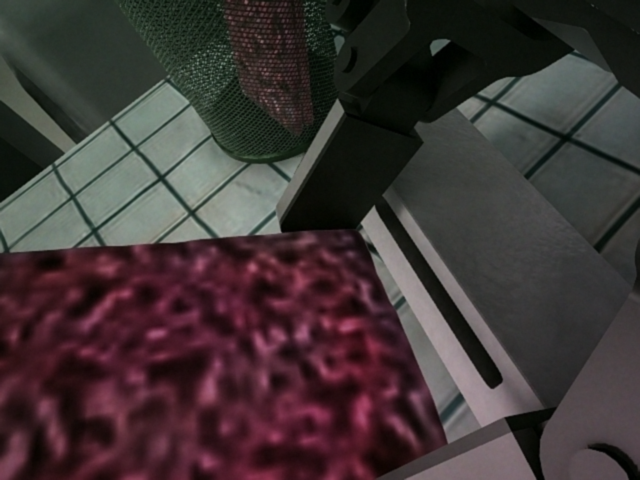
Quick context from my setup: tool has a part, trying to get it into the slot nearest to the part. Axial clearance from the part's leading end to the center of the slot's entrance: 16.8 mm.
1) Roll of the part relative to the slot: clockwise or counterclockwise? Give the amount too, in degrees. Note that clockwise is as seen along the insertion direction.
Counterclockwise, 1 deg
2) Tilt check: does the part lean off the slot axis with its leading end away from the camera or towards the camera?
Towards
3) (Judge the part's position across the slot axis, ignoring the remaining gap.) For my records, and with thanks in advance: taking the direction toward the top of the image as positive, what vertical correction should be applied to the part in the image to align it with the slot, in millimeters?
+8.7 mm
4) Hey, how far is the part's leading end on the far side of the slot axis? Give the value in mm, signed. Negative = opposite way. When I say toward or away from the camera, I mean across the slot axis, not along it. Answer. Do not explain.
-5.7
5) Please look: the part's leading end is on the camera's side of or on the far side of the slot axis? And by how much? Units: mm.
Camera's side, 5.7 mm
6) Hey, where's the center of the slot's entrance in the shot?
(428, 278)
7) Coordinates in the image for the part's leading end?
(398, 323)
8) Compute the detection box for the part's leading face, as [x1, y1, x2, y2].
[359, 229, 453, 454]
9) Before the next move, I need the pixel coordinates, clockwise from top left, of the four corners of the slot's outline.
(380, 191), (506, 380), (490, 391), (373, 206)
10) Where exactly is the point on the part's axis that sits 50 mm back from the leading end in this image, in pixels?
(176, 360)
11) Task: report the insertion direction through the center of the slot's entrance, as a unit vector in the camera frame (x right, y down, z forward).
[0.90, -0.17, 0.40]
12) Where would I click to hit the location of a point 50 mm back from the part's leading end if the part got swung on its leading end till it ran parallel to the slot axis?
(180, 390)
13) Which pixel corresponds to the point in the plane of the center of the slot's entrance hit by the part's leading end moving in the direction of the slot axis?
(452, 306)
